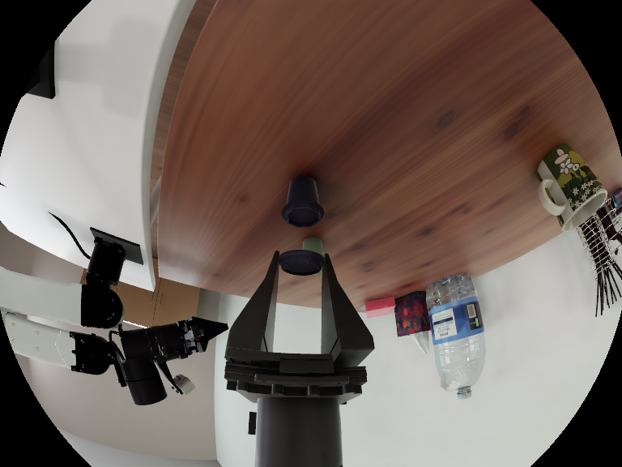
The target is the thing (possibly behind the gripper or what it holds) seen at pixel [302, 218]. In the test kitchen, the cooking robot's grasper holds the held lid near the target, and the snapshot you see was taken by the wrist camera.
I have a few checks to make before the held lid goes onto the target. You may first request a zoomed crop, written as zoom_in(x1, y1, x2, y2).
zoom_in(230, 190, 340, 300)
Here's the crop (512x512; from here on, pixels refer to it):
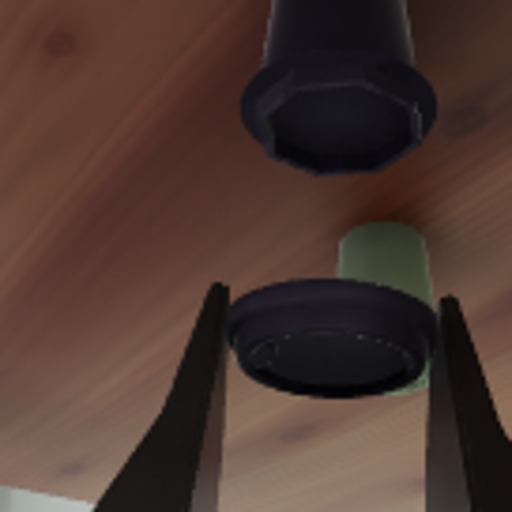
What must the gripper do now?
Tilt the held lid's back end 2° to the right, pivoting on its leading end. Move the held lid 0.10 cm to the right and 0.71 cm toward the viewer. Then slide it straight on.
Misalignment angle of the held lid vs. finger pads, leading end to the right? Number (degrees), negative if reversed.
0
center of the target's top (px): (337, 131)
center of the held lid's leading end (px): (332, 326)
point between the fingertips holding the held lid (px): (337, 313)
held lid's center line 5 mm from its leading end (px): (331, 354)
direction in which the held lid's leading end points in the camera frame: [0.01, -0.86, 0.52]
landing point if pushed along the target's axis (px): (332, 154)
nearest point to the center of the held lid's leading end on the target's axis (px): (338, 308)
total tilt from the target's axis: 2°
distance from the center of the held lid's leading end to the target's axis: 0.71 cm
